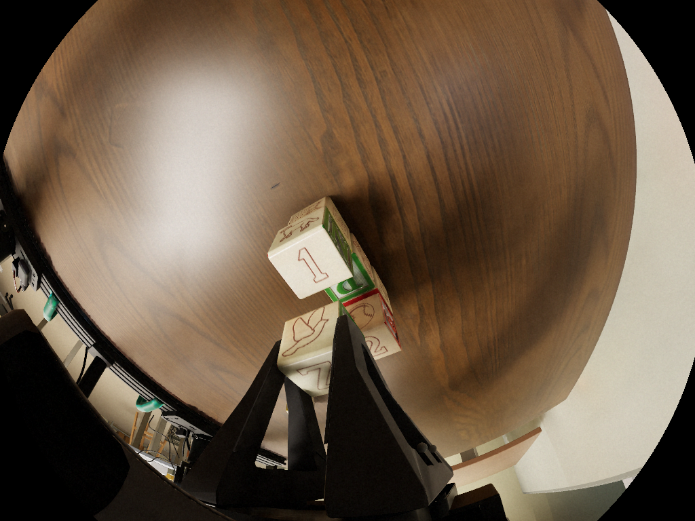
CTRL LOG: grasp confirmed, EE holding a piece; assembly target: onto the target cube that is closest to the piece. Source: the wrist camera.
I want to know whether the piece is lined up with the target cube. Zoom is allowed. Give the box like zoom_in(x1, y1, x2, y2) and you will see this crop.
zoom_in(230, 250, 410, 430)
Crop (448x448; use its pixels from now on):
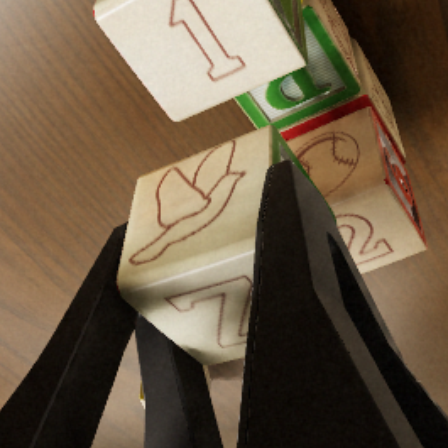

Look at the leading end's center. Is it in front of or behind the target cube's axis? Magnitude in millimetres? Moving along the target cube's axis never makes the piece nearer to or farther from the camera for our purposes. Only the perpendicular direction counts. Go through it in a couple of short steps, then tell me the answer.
Leading end at (239, 195), target cube at (285, 76)
Gap along the axis ≈ 37.3 mm
Pushed straight on, it lands at (243, 88)
Its miss has a component of 11.7 px away from the viewer
Scale that way ≈ 3.26 px/mm
Offset = 11.7 / 3.26 = 3.6 mm
Final answer: Behind, 3.6 mm

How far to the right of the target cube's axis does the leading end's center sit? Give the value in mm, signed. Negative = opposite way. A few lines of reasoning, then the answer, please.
Leading end at (239, 195), target cube at (285, 76)
Gap along the axis ≈ 37.3 mm
Pushed straight on, it lands at (243, 88)
Its miss has a component of 42.6 px to the left
Scale that way ≈ 4.0 px/mm
Offset = 42.6 / 4.0 = 10.6 mm
Final answer: -10.6

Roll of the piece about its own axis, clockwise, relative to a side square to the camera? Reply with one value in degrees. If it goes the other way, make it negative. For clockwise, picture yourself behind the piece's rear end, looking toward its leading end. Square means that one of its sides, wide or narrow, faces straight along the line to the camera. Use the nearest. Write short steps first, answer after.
Across its leading end, its midline runs from (178, 216) to (306, 170)
Square to the camera, that would run from (166, 190) to (313, 197)
So it's rolled about 31° anticlockwise
Final answer: -31

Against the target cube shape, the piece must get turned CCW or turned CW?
CCW

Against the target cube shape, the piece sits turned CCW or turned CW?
CW

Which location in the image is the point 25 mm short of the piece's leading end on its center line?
(236, 294)

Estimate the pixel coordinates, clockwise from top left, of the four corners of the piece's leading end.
(138, 171), (271, 118), (336, 214), (214, 255)

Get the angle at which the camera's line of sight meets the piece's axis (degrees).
46°

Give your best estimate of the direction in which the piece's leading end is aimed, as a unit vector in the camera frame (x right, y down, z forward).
[-0.04, -0.50, 0.87]

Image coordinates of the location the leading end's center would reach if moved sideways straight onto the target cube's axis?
(292, 181)

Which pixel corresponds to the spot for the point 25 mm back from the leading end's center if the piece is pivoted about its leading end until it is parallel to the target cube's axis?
(237, 294)
